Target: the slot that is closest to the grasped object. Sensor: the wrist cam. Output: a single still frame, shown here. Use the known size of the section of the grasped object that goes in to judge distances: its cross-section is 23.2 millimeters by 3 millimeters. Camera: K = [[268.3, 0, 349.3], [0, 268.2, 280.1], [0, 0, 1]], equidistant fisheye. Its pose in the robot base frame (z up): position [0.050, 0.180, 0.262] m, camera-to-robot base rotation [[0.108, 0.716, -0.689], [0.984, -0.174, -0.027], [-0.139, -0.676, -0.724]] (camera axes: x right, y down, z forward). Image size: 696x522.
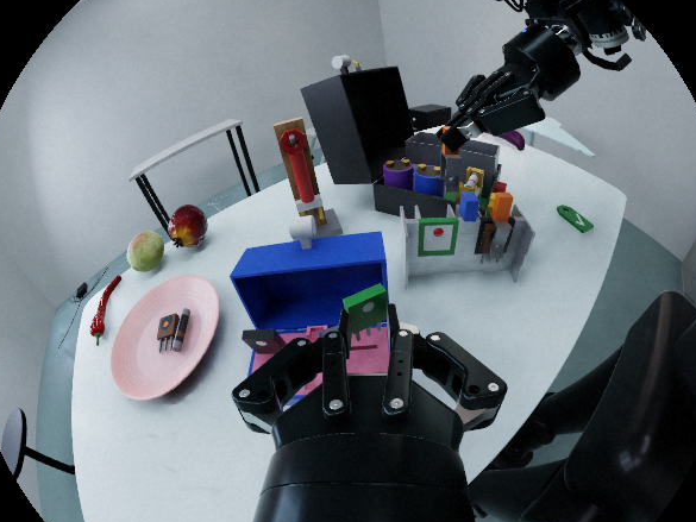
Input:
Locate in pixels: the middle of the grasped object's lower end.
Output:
[369, 336]
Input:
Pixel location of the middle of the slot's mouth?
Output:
[363, 347]
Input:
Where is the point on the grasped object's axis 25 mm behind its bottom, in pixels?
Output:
[367, 319]
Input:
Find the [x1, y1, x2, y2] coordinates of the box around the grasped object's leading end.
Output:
[357, 329, 380, 342]
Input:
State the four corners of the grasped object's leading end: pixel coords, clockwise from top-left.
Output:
[357, 340], [379, 329], [380, 331], [358, 342]
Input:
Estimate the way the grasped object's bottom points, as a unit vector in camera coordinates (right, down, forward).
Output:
[0.11, 0.69, 0.71]
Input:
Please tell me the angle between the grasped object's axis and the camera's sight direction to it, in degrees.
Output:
32
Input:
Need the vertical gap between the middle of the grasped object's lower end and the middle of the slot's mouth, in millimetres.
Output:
16.5
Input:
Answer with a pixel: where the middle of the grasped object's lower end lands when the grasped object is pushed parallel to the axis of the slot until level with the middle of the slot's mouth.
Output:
[370, 345]
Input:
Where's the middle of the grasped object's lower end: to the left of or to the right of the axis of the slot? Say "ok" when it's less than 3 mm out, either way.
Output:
Right
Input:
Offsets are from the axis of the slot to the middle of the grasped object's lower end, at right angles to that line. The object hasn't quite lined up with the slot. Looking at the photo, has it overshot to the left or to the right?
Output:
It has overshot to the right.
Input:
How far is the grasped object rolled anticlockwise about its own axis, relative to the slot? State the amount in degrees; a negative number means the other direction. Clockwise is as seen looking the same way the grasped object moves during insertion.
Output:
25
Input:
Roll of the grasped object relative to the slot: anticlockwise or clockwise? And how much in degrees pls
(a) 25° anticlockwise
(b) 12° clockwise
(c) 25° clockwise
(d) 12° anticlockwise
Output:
a
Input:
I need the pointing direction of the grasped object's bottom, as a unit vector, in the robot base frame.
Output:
[0.01, -0.03, -1.00]
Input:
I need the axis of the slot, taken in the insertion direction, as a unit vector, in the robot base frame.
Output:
[0.00, 0.00, -1.00]
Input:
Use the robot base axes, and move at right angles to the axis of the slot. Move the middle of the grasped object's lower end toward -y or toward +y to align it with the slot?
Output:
-y
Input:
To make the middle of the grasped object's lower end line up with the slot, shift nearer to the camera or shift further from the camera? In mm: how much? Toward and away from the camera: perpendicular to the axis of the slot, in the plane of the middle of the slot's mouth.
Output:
1.1 mm nearer
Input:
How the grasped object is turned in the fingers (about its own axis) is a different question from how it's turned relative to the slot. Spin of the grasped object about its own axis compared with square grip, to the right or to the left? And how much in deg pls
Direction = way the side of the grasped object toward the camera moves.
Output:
27° right
